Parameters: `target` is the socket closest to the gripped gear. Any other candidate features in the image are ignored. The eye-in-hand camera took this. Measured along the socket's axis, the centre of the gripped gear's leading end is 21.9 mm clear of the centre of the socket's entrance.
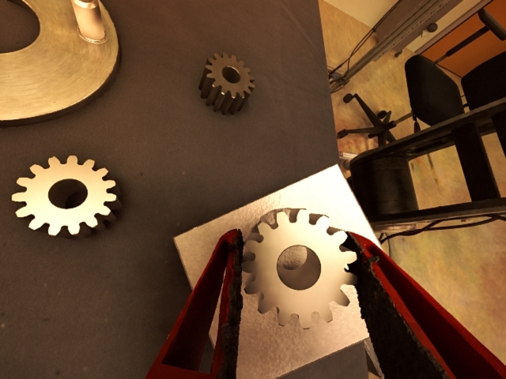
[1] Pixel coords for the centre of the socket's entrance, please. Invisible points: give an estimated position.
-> (286, 247)
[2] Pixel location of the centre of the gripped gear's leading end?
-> (290, 253)
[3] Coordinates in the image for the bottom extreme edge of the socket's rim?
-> (287, 289)
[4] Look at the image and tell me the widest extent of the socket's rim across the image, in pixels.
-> 82
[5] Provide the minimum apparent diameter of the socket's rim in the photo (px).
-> 79
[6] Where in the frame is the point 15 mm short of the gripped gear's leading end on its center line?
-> (294, 260)
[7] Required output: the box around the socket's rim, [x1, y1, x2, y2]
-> [247, 208, 327, 289]
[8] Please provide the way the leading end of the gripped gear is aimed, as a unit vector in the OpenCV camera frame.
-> [0.05, 0.09, 0.99]
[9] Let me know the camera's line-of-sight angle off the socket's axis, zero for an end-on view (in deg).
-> 8
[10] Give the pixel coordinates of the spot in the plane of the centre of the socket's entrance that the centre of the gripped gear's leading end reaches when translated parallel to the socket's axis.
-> (286, 247)
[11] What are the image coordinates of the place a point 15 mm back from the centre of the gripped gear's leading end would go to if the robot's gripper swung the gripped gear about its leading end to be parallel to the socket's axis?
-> (294, 258)
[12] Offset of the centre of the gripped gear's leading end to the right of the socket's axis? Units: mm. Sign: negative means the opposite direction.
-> 0
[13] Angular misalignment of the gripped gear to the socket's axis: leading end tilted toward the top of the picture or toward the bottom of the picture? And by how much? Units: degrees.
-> 3° up
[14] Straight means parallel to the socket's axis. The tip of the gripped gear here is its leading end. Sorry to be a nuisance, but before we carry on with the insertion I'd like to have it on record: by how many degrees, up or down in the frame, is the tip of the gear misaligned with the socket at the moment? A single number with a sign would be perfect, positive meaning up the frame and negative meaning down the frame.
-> +3°
